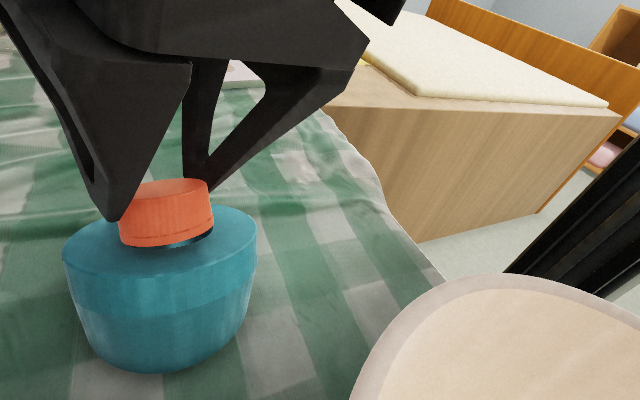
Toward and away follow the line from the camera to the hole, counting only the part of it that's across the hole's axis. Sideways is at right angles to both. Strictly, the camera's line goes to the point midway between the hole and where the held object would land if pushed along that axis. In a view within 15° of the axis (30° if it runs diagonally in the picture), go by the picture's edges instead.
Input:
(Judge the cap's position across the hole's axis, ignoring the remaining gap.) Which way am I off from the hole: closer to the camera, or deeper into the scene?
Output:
Closer to the camera.
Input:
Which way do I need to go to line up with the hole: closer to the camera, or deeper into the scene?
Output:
Deeper into the scene.
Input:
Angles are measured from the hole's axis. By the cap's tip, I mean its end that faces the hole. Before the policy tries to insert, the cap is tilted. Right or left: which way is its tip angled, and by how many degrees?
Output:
Right, 4.2 degrees
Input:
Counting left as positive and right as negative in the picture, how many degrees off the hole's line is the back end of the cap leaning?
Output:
4.2°
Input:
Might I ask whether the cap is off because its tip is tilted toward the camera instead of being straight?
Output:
Yes
